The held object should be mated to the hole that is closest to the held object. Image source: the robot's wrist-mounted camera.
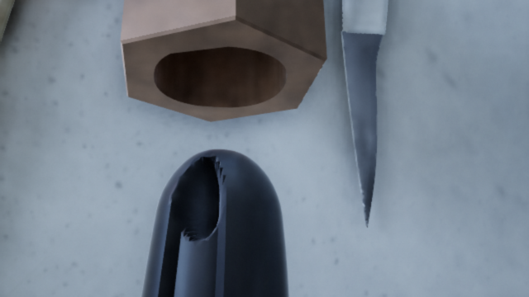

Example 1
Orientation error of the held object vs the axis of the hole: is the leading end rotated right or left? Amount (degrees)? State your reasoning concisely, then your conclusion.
Leading end at (221, 152)
20 mm back along its center line: (216, 261)
If it were straight, that would be at (219, 261)
The difference has a component of 2.6 px left
At about 5.84 px/mm, that's 2.6 / 5.84 = 0.4 mm
Its back end leans asin(0.4 / 20) = 1° that way, so its leading end points right
So: Right, 1°

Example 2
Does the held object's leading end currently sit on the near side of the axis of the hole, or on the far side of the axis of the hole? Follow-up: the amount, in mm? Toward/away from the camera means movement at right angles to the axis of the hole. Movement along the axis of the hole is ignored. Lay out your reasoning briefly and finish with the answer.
Leading end at (221, 152), hole at (220, 80)
Gap along the axis ≈ 21.9 mm
Pushed straight in, it lands at (222, 49)
Its miss has a component of 31.3 px to the near side
Scale that way ≈ 2.34 px/mm
Offset = 31.3 / 2.34 = 13.4 mm
So: Near side, 13.4 mm
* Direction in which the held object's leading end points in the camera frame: [0.01, -0.95, 0.32]
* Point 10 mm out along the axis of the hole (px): (220, 121)
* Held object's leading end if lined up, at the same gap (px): (219, 173)
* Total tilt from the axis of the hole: 2°
